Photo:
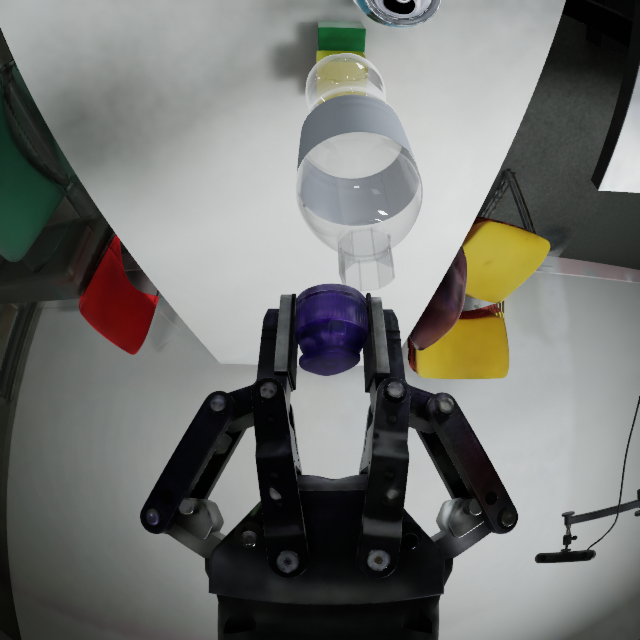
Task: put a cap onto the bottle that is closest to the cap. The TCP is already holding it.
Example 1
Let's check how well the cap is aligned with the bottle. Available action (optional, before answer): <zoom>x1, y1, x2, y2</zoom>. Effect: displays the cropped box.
<zoom>220, 200, 440, 420</zoom>
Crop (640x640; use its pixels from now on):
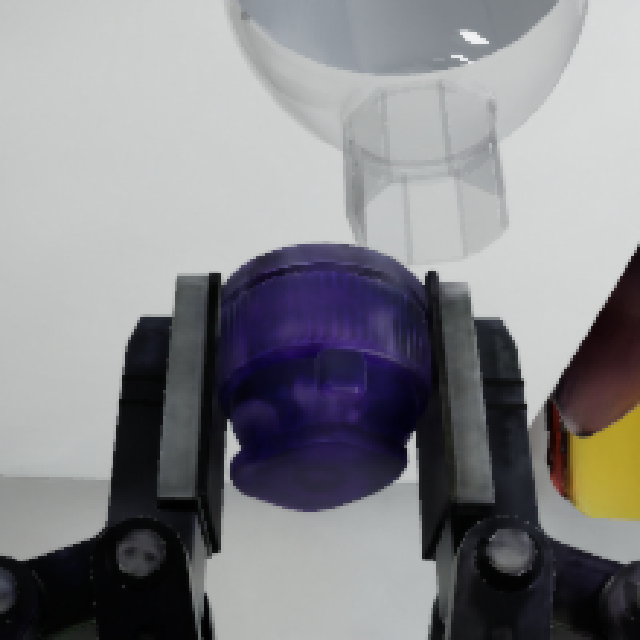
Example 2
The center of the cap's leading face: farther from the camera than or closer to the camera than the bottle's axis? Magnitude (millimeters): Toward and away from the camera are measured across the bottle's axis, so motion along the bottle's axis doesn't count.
farther, 1.0 mm
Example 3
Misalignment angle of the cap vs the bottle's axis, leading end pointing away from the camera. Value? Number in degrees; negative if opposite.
6
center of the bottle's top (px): [429, 222]
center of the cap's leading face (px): [322, 307]
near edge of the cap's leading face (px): [313, 241]
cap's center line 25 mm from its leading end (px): [323, 457]
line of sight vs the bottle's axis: 56 degrees
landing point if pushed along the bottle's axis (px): [321, 230]
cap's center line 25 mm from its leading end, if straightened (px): [324, 464]
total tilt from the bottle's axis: 6 degrees
